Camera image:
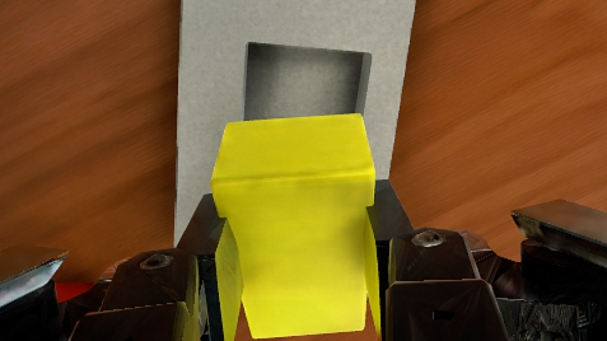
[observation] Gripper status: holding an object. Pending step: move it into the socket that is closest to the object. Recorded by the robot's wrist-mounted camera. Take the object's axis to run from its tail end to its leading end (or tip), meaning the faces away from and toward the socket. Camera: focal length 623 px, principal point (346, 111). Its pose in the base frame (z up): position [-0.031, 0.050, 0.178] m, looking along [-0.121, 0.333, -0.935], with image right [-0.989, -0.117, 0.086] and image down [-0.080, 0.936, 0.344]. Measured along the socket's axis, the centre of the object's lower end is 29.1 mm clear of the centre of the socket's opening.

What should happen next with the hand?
Swing the object's tail end 3.5° toward the camera, pivoting on its leading end. Turn it 9.1° clockwise, as seen from its tail end. Shift the object 5.5 mm toward the camera. Then guide it straight in.

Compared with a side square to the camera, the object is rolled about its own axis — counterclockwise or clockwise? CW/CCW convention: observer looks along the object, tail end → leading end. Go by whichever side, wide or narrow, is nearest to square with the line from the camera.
Counterclockwise

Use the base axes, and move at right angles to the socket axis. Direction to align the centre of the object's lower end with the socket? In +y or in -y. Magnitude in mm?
-y, 5.5 mm

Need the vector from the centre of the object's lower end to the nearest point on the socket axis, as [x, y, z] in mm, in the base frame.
[0.9, -5.5, 0.0]

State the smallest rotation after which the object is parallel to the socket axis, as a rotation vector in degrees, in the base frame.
[4, 0, 0]

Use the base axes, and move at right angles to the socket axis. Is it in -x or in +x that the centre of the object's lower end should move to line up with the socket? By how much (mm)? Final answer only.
+x, 0.9 mm

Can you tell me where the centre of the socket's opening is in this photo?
(299, 157)

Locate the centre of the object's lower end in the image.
(302, 230)

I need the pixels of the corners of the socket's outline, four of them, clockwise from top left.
(245, 41), (372, 53), (344, 258), (232, 252)

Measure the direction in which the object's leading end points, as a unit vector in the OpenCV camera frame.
[-0.07, -0.40, 0.91]

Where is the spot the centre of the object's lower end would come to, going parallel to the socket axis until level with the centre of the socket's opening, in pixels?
(300, 175)

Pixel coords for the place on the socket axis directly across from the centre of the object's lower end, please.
(301, 209)

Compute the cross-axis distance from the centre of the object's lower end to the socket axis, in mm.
5.5 mm
